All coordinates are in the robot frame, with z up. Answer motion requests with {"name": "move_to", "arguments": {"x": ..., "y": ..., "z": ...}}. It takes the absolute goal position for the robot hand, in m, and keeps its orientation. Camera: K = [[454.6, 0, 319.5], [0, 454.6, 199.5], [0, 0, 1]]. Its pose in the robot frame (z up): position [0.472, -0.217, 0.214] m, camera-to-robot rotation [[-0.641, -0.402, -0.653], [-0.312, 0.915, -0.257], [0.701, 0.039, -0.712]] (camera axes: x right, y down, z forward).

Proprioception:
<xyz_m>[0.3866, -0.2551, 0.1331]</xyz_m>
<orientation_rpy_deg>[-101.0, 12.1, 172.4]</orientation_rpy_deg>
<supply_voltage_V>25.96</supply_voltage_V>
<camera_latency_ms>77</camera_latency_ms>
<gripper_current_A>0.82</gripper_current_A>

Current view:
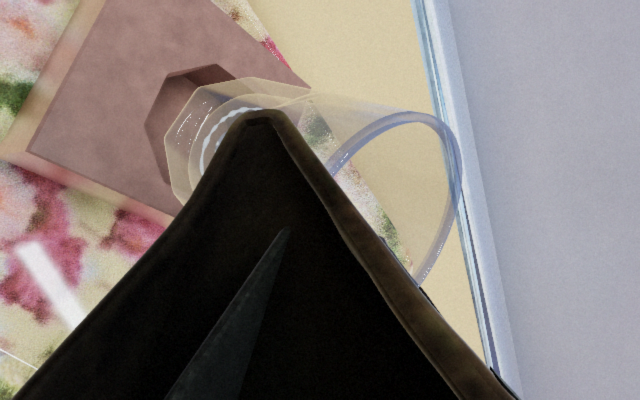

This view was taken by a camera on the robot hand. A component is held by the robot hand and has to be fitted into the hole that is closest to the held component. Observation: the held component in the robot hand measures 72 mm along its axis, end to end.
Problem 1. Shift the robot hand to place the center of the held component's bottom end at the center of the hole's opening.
{"name": "move_to", "arguments": {"x": 0.3808, "y": -0.2647, "z": 0.1081}}
